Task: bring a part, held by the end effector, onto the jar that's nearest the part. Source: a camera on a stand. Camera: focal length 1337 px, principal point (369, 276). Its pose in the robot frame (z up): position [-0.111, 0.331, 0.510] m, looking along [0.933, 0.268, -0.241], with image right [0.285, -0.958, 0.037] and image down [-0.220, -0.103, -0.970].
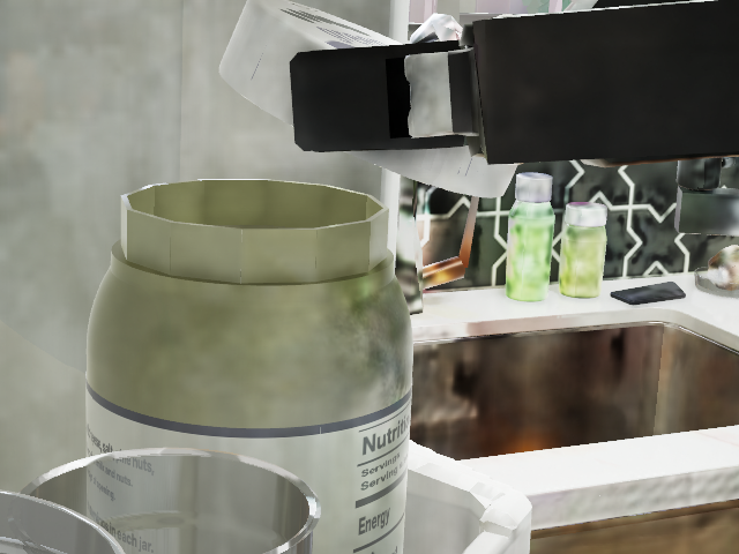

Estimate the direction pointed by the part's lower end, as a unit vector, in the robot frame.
[-0.06, 0.36, -0.93]

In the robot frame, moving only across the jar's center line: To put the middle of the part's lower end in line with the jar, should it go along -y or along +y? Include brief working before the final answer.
Move right ≈ -26.6 mm, along [0.32, -0.95, 0.00]
Move to the far side ≈ 14.4 mm, along [0.95, 0.32, 0.00]
y: -26.6 × -0.95 + 14.4 × 0.32 = 29.9 mm
Answer: +y

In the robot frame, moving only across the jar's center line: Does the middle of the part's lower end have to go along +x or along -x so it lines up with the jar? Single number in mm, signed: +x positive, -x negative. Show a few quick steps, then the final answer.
Move right ≈ -26.6 mm, along [0.32, -0.95, 0.00]
Move to the far side ≈ 14.4 mm, along [0.95, 0.32, 0.00]
x: -26.6 × 0.32 + 14.4 × 0.95 = 5.2 mm
Answer: +5.2

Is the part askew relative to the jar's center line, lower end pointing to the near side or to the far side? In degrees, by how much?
far side, 4°

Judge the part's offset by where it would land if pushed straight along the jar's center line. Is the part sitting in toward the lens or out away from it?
in

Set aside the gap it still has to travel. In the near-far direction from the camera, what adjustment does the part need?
Move it farther from the camera.

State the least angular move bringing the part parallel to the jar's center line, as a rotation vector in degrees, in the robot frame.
[-21, -4, 0]

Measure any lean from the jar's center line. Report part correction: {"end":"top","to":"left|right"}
{"end":"top","to":"left"}

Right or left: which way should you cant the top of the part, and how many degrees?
Left, 21 degrees

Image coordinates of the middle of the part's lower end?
(363, 129)

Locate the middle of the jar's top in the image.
(254, 200)

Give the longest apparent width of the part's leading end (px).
312 px

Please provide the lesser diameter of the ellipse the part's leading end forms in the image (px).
53 px

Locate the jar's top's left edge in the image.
(120, 197)

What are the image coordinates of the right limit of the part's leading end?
(503, 188)

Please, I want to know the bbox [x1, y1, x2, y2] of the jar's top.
[120, 178, 385, 228]

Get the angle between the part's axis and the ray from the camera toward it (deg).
80°

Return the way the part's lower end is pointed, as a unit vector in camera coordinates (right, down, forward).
[-0.40, 0.88, 0.26]

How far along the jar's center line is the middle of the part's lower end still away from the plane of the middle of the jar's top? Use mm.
21.2 mm

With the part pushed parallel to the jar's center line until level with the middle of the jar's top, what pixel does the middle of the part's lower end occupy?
(360, 214)

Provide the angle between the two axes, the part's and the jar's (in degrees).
22°
